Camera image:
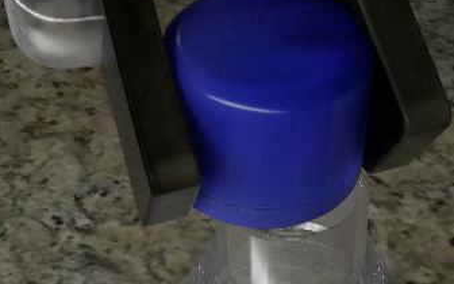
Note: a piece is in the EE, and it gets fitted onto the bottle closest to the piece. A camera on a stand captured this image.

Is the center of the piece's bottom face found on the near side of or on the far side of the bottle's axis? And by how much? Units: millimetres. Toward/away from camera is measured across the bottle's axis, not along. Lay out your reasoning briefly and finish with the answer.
Lower end at (262, 155), bottle at (291, 189)
Gap along the axis ≈ 8.1 mm
Pushed straight on, it lands at (263, 194)
Its miss has a component of 5.7 px to the near side
Scale that way ≈ 4.06 px/mm
Offset = 5.7 / 4.06 = 1.4 mm
So: Near side, 1.4 mm
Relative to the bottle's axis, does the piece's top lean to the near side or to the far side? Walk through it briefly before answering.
Lower end at (262, 155)
20 mm back along its center line: (266, 53)
If it were straight, that would be at (261, 45)
The difference has a component of 7.5 px to the near side
At about 3.82 px/mm, that's 7.5 / 3.82 = 2.0 mm
Its top leans asin(2.0 / 20) = 6° that way, so its lower end points to the far side
So: Near side
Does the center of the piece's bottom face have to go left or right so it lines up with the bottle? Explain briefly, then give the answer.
Lower end at (262, 155), bottle at (291, 189)
Gap along the axis ≈ 8.1 mm
Pushed straight on, it lands at (263, 194)
Its miss has a component of 28.5 px left
Scale that way ≈ 6.21 px/mm
Offset = 28.5 / 6.21 = 4.6 mm
So: Right
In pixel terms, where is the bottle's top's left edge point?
(213, 189)
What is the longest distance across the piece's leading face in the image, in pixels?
198 px
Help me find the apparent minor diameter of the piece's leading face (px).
138 px
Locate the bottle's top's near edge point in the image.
(292, 244)
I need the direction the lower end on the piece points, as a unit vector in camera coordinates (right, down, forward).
[-0.02, 0.71, 0.71]
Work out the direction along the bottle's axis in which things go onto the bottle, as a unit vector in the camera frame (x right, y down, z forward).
[0.02, 0.78, 0.63]
